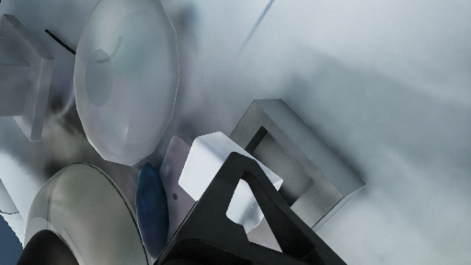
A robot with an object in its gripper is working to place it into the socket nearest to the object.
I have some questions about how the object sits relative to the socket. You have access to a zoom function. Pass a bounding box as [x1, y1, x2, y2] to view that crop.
[180, 50, 390, 260]
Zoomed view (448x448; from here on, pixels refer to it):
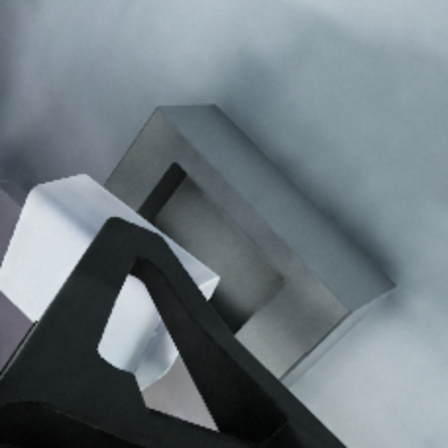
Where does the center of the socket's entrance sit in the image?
x=194, y=258
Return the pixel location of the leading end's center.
x=127, y=270
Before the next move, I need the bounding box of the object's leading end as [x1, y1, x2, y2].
[48, 171, 222, 371]
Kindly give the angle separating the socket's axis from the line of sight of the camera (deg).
36
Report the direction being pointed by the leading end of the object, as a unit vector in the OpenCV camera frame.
[0.60, -0.17, 0.78]
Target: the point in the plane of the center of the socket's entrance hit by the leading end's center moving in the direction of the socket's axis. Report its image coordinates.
x=184, y=253
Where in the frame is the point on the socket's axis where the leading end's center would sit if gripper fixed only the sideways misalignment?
x=137, y=275
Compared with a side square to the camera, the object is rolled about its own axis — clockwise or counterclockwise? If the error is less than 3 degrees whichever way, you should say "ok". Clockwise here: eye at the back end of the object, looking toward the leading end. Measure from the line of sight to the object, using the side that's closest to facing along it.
Counterclockwise
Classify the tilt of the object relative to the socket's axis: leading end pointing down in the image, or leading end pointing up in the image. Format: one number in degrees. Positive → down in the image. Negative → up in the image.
-5
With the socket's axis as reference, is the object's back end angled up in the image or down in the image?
Down
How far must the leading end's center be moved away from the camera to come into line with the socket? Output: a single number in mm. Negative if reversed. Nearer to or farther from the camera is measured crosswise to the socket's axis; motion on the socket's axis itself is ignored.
-2.7
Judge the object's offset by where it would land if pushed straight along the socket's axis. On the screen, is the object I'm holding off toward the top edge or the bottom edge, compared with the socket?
top
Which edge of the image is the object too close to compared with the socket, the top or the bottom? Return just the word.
top
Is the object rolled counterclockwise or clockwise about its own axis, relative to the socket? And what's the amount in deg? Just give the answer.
10 degrees counterclockwise
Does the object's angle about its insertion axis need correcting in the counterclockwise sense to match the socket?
No.
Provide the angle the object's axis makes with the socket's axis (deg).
5
